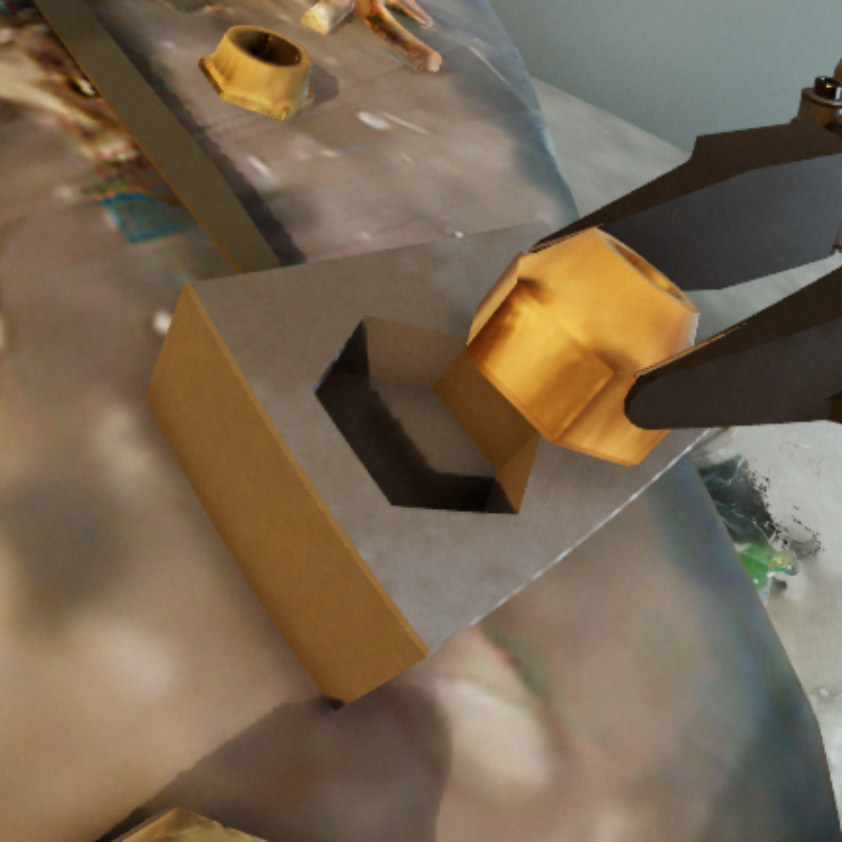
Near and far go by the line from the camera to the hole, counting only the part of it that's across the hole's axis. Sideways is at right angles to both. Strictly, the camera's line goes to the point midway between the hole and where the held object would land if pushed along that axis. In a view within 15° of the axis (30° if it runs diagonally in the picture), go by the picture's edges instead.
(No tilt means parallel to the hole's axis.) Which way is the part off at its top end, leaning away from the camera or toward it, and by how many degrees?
Away from the camera, 18°

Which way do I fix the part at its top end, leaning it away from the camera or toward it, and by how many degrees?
Toward the camera, 18°

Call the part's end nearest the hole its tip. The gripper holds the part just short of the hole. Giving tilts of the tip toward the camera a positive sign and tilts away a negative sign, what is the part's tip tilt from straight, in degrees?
+18°

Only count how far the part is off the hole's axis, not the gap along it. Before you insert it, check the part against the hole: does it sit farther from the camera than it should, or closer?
Farther

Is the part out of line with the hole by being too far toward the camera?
No

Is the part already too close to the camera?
No

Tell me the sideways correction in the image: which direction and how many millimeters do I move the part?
Left, 8 mm

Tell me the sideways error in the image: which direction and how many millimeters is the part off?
Right, 8 mm
